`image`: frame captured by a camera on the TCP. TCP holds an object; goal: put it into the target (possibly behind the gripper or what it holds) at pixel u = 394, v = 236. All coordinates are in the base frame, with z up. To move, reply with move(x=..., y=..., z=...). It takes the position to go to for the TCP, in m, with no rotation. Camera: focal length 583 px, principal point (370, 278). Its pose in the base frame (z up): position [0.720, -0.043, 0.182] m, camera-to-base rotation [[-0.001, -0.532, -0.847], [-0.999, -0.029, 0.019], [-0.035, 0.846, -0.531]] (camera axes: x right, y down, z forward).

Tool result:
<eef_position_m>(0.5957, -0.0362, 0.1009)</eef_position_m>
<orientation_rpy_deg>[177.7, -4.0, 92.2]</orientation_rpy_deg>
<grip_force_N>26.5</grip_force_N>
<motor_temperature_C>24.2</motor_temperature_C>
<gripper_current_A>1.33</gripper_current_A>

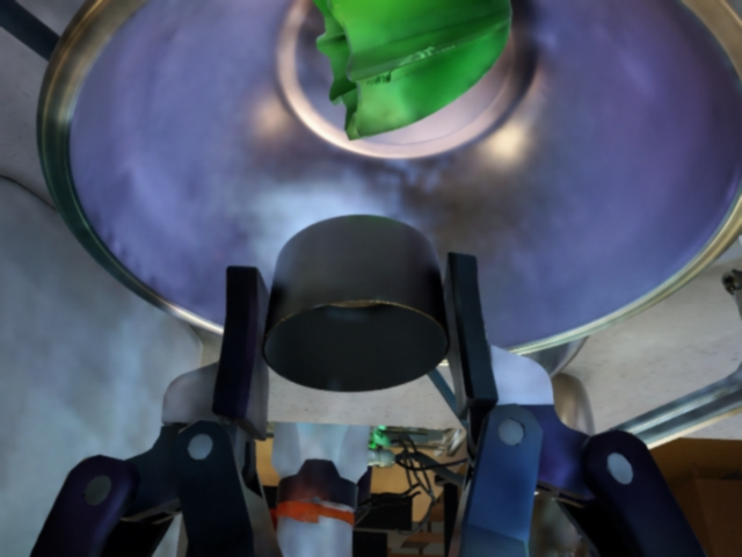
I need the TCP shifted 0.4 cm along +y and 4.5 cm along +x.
move(x=0.6407, y=-0.0322, z=0.1009)
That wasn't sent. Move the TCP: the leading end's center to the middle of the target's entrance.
move(x=0.5785, y=-0.0460, z=0.0791)
